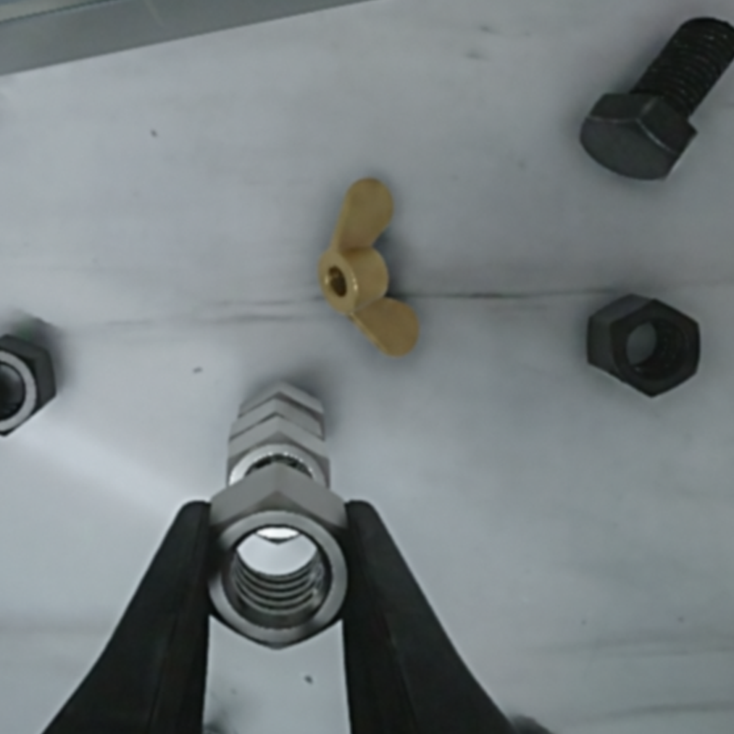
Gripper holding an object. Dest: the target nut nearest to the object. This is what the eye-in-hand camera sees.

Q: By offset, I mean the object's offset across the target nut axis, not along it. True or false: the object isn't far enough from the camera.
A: True

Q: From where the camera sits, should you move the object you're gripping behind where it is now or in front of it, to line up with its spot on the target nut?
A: Behind
